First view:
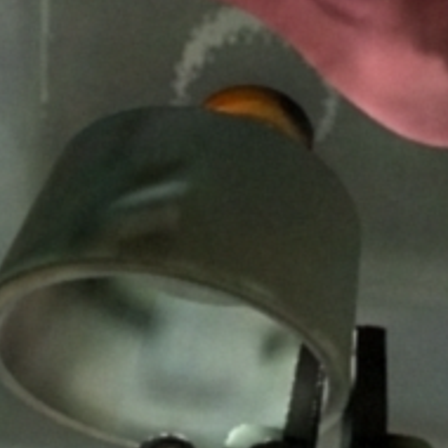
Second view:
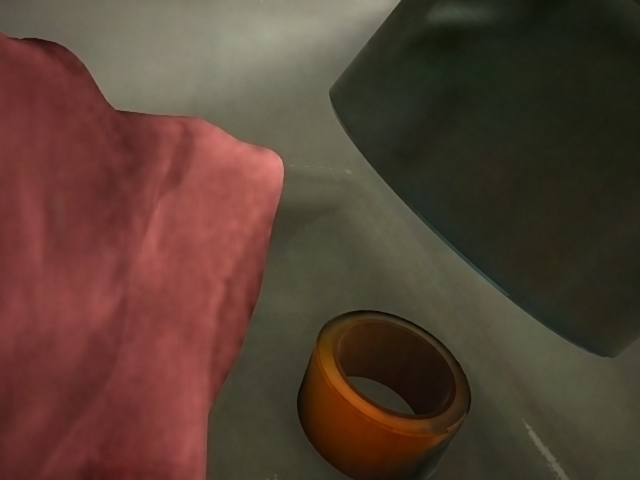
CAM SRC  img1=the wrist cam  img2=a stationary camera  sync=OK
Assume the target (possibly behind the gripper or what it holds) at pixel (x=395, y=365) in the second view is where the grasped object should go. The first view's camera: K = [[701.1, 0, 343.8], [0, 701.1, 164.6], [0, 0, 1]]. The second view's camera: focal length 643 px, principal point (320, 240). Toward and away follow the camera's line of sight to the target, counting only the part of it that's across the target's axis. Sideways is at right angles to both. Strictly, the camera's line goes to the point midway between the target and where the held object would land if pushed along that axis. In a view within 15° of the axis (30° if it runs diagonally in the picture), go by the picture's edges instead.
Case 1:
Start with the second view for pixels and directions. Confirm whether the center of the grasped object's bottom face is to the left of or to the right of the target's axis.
right

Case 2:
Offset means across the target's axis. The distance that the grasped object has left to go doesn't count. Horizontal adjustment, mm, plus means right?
-2 mm

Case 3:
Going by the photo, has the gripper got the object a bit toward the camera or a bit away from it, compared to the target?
A bit toward the camera, 4 mm.

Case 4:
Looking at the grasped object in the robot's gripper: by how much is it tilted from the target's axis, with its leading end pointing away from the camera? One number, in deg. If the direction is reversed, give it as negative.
-15

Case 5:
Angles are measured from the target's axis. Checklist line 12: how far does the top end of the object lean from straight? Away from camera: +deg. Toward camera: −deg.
15°

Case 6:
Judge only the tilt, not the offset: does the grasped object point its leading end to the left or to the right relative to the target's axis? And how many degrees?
20° left
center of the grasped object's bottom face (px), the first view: (207, 226)
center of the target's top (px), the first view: (244, 163)
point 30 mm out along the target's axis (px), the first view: (234, 197)
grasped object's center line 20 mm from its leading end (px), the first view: (191, 286)
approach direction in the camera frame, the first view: [-0.02, -0.35, 0.94]
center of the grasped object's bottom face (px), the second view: (473, 213)
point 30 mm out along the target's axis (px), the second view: (433, 282)
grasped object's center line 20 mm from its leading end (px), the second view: (538, 147)
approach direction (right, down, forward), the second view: [-0.26, 0.81, 0.53]
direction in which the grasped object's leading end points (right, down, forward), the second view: [-0.63, 0.70, 0.35]
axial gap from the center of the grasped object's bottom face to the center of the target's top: 54 mm
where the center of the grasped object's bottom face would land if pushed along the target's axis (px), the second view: (397, 377)
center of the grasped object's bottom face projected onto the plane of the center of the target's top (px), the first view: (232, 158)

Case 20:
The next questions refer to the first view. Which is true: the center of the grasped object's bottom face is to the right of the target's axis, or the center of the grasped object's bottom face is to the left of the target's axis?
left

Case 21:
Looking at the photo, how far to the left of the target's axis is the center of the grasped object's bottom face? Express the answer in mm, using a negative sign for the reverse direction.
4
